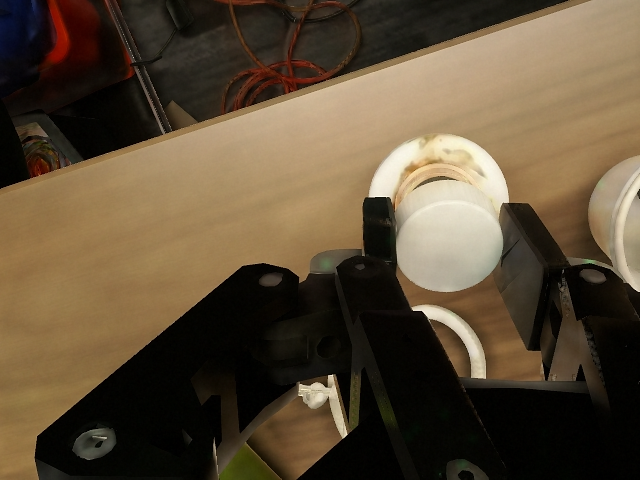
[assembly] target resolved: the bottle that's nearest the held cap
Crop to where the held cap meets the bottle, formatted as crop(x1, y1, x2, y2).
crop(330, 130, 530, 330)
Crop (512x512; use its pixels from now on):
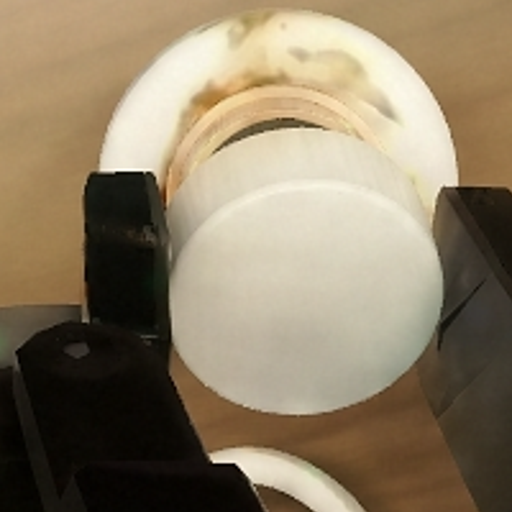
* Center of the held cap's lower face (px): (290, 247)
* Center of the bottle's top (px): (283, 208)
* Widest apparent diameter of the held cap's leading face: 273 px
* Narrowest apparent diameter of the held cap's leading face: 230 px
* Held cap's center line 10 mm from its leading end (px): (302, 298)
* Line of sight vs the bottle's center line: 6.5°
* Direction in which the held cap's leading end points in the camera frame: [0.05, -0.51, 0.86]
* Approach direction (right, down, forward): [0.15, -0.15, 0.98]
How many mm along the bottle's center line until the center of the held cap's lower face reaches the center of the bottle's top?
Can't tell exactly when looking along the axis: about 0 to 13 mm. A look from the side would settle it.
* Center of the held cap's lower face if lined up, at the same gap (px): (286, 217)
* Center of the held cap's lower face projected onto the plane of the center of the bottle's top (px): (287, 236)
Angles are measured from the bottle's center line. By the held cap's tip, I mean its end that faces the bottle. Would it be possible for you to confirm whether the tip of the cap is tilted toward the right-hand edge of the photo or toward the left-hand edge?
It is tilted toward the left-hand edge.
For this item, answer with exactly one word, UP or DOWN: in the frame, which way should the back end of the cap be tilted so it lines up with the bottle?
UP
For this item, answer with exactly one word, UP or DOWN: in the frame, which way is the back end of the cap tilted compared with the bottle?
DOWN
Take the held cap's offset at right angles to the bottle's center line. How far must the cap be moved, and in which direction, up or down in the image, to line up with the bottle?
3 mm up
